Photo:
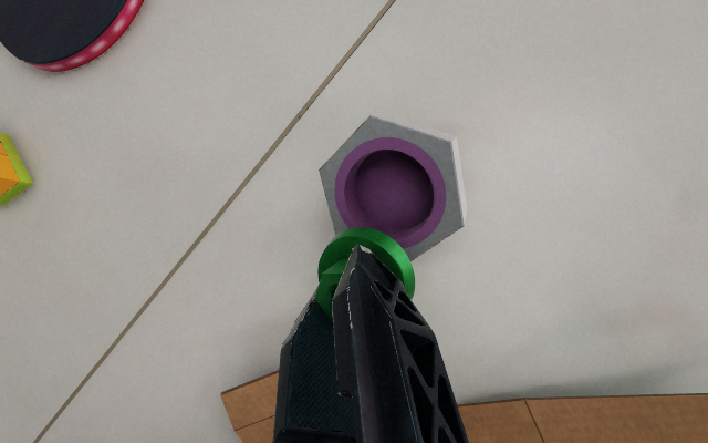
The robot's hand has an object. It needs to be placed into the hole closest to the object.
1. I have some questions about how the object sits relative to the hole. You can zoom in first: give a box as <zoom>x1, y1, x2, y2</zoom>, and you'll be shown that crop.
<zoom>180, 80, 510, 410</zoom>
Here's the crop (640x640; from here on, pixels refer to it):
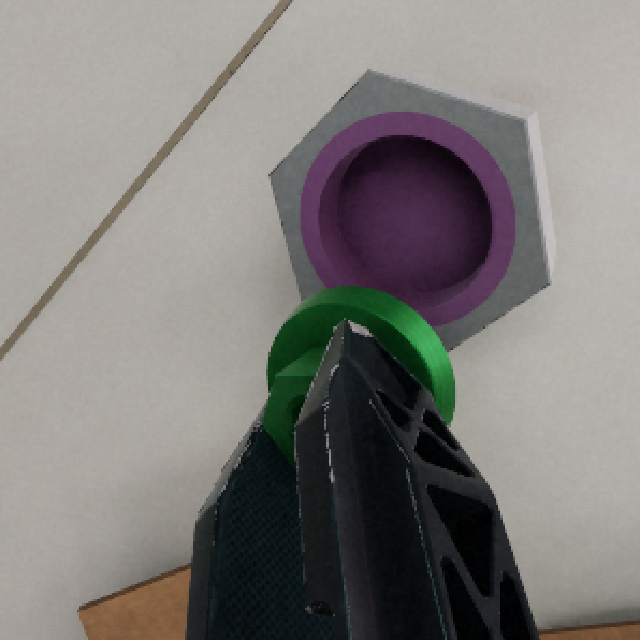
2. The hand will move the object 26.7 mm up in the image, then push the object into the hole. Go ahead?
No. Swing the object's back end 4° right and 4° down in the image, pivoting on its leading end. Then make that move, and slide it straight in.
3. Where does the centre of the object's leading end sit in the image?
(360, 379)
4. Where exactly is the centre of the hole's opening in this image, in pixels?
(400, 226)
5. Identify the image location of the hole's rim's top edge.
(404, 135)
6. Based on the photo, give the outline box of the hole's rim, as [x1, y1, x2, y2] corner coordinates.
[318, 135, 492, 309]
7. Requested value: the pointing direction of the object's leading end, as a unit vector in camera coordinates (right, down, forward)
[0.43, -0.23, 0.87]
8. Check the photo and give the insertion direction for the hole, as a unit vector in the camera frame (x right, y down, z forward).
[0.36, -0.31, 0.88]
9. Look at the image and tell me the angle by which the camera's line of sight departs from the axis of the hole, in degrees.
21
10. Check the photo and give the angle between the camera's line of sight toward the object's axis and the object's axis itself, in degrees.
33
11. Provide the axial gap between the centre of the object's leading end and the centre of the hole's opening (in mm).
28.7
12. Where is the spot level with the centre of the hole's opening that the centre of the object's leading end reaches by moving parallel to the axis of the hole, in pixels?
(397, 327)
